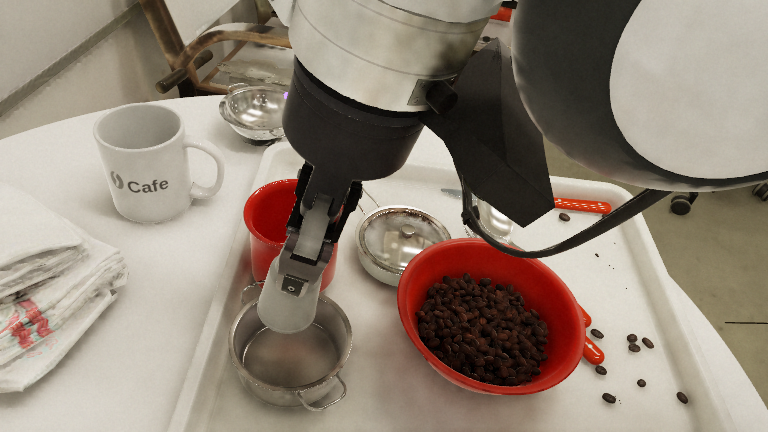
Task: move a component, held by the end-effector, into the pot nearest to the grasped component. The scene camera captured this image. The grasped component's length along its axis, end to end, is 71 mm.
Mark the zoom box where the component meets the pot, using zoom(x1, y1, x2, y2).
zoom(170, 220, 370, 420)
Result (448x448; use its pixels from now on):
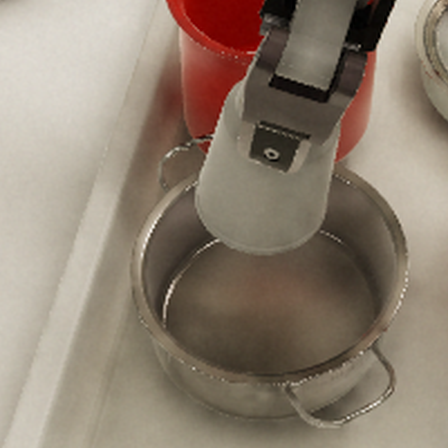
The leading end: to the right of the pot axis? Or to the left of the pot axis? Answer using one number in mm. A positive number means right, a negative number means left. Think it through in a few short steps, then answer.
Leading end at [261, 198], pot at [272, 258]
Gap along the axis ≈ 17.0 mm
Pushed straight in, it lands at [261, 225]
Its miss has a component of 11.6 px left
Scale that way ≈ 2.79 px/mm
Offset = 11.6 / 2.79 = 4.2 mm
Final answer: -4.2
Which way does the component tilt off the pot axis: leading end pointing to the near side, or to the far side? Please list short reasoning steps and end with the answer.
If it were straight, the component would be seen about 36° from end-on
It's seen about 34° from end-on
Its top leans 36 - 34 = 2° to the near side, so its leading end points to the far side
Final answer: far side
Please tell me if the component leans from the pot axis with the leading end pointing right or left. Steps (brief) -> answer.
Leading end at [261, 198]
10 mm back along its center line: [265, 182]
If it were straight, that would be at [261, 181]
The difference has a component of 4.0 px right
At about 2.88 px/mm, that's 4.0 / 2.88 = 1.4 mm
Its top leans asin(1.4 / 10) = 8° that way, so its leading end points left
Final answer: left
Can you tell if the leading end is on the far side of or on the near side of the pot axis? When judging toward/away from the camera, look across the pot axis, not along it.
far side
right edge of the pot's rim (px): [397, 255]
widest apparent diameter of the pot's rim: 255 px
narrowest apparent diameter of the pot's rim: 213 px
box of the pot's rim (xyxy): [142, 159, 396, 373]
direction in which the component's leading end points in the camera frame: [-0.27, 0.67, 0.69]
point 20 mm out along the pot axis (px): [272, 225]
